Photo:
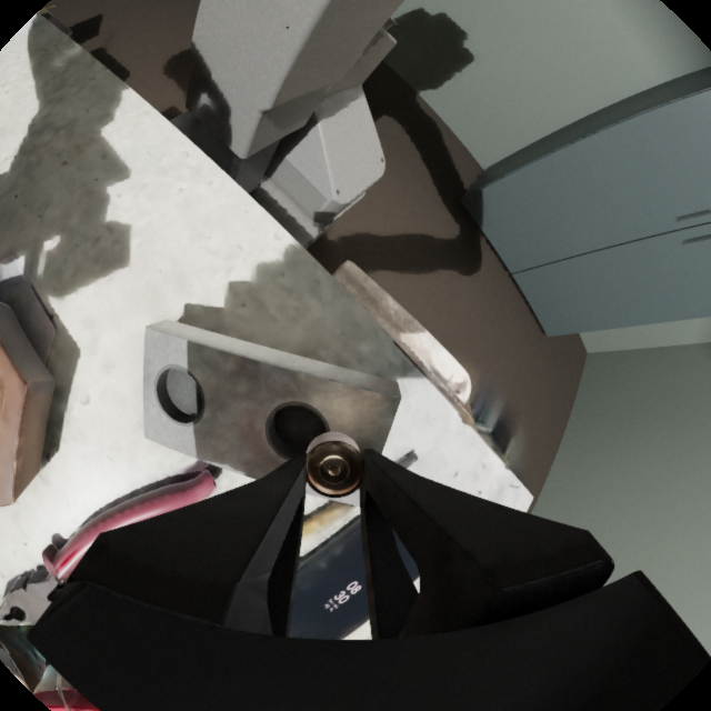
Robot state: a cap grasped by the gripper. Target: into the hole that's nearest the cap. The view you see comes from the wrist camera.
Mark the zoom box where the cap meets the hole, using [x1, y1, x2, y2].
[240, 320, 450, 530]
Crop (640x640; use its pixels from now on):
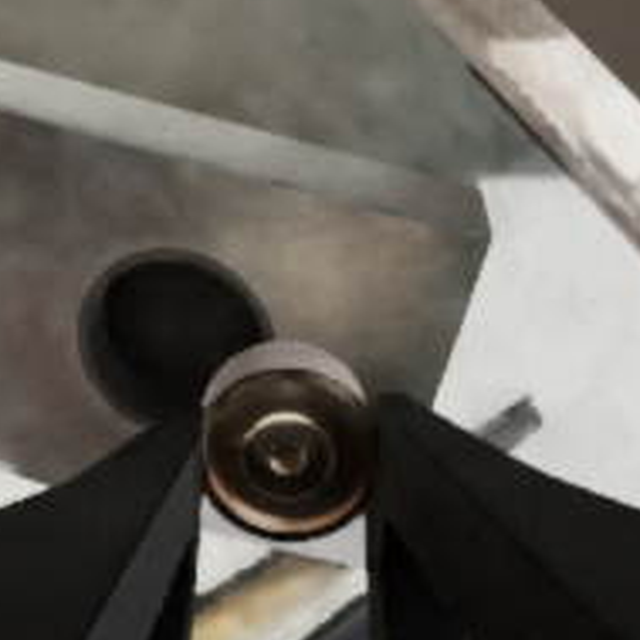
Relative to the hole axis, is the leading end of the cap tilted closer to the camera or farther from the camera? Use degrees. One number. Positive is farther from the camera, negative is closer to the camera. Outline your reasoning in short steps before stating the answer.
Leading end at x=284, y=423
10 mm back along its center line: x=284, y=460
If it were straight, that would be at x=275, y=476
The difference has a component of 16.3 px closer to the camera
At about 7.62 px/mm, that's 16.3 / 7.62 = 2.1 mm
Its tail end leans asin(2.1 / 10) = 12° that way, so its leading end points farther from the camera
Answer: 12
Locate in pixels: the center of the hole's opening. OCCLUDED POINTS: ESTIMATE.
x=174, y=347
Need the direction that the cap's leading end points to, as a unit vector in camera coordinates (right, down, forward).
[-0.06, -0.08, 1.00]
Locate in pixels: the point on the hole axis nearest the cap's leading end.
x=148, y=413
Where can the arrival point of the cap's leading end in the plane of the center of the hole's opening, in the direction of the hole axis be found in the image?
x=296, y=355
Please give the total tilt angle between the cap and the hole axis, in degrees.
13
